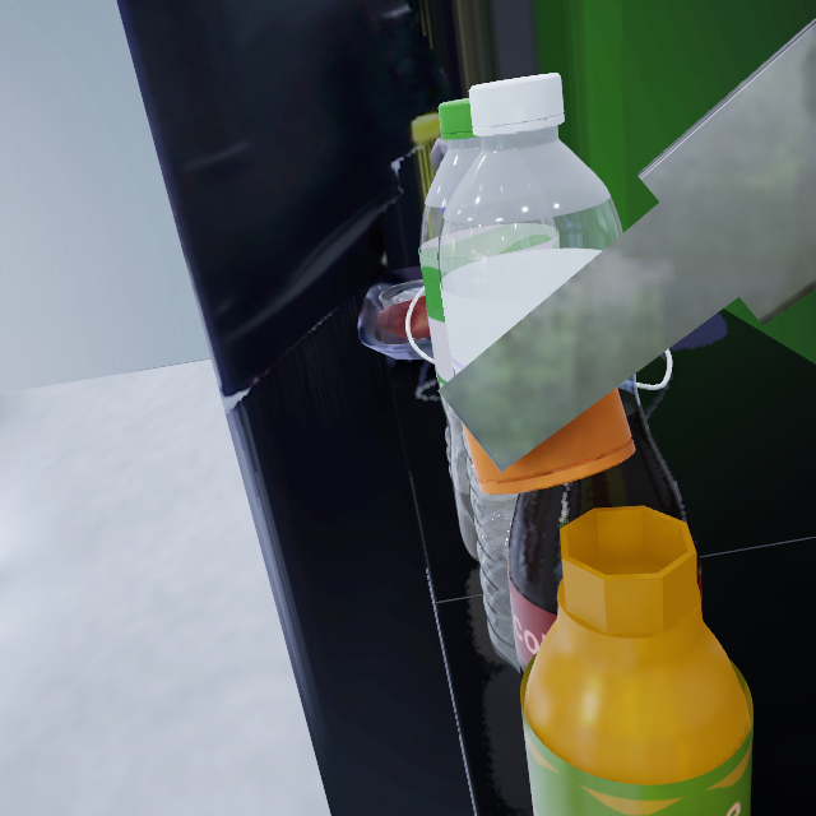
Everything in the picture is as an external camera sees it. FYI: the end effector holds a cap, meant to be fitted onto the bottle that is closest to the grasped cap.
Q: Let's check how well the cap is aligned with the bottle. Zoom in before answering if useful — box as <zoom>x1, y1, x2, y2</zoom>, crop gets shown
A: <zoom>360, 270, 800, 710</zoom>
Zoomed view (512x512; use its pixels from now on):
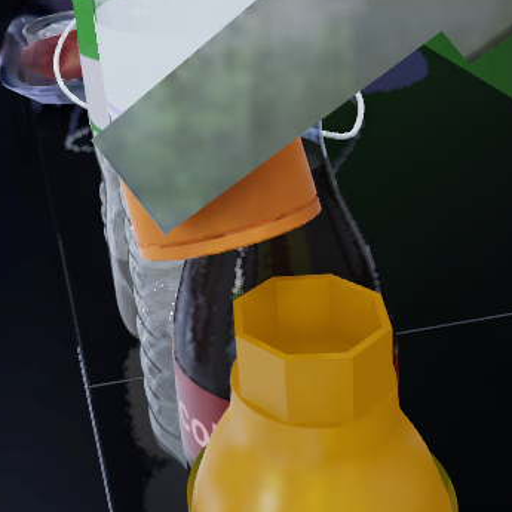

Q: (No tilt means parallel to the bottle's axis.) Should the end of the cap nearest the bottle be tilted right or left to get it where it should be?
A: left

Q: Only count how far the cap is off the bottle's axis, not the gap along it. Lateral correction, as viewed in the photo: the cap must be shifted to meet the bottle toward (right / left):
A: Right

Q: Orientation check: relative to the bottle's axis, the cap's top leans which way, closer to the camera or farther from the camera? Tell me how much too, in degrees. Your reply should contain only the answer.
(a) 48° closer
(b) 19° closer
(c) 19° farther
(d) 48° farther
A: c

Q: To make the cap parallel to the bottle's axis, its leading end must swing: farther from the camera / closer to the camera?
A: farther

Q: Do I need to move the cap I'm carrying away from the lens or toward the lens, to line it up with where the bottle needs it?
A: I need to move it toward the lens.
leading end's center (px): [229, 234]
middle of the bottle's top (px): [309, 314]
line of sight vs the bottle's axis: 56°
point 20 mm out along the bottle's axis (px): [304, 209]
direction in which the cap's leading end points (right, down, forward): [0.28, 0.96, 0.04]
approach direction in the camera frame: [0.15, 0.91, 0.39]
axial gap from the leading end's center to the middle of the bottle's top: 11.3 mm
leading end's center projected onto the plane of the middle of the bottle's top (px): [234, 288]
